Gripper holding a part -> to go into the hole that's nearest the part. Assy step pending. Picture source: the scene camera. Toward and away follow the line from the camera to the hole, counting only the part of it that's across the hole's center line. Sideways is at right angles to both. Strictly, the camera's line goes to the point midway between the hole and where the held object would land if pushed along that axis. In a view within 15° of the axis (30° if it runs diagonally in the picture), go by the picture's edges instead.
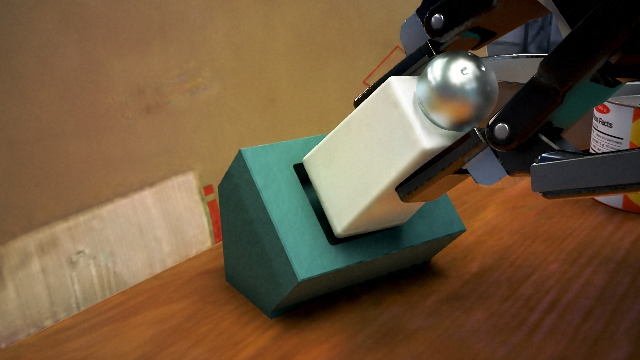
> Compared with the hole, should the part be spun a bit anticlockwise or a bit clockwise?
anticlockwise
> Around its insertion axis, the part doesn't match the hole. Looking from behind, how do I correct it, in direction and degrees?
Counter-clockwise by 2°
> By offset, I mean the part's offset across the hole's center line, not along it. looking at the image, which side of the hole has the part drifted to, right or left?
right
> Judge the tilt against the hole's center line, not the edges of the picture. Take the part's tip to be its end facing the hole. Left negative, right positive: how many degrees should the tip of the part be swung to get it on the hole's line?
3°
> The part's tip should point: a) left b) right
b
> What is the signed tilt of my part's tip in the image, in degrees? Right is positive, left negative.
-3°
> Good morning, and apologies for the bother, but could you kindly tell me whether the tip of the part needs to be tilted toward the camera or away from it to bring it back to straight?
Away
